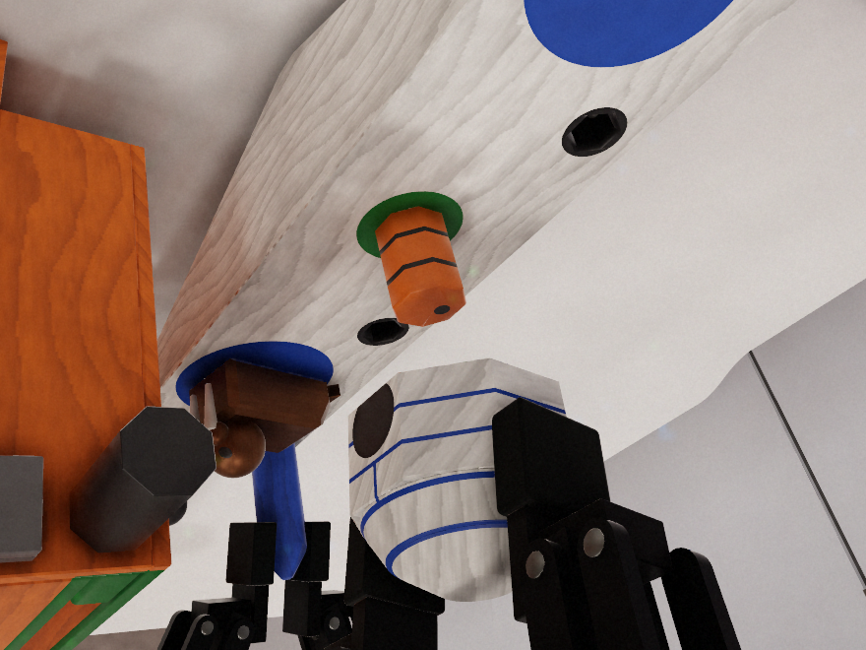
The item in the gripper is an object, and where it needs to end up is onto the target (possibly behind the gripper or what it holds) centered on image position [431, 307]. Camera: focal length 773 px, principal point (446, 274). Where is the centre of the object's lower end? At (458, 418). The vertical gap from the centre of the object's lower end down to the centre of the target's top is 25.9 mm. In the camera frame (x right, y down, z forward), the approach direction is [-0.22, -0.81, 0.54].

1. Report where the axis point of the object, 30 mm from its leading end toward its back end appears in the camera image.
(478, 583)
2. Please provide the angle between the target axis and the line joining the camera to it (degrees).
59.3 degrees
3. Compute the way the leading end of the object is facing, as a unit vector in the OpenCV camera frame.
[-0.10, -0.77, 0.63]
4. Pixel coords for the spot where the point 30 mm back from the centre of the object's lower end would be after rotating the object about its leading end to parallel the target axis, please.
(500, 584)
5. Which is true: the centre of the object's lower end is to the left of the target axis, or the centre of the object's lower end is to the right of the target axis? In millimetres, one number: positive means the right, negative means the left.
-0.2
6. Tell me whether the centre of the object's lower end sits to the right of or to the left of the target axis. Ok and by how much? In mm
Left, 0.2 mm
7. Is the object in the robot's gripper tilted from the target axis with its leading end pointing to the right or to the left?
Right
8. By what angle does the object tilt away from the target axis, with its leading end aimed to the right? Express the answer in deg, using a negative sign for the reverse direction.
6.6
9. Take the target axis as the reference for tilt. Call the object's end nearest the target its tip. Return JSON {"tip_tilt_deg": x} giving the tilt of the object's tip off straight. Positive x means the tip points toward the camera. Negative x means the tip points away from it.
{"tip_tilt_deg": -6.6}
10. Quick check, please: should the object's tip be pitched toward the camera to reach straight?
Yes
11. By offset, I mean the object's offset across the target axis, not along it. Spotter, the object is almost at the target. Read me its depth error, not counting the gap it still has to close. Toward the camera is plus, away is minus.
+2.2 mm
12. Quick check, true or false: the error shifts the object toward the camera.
True
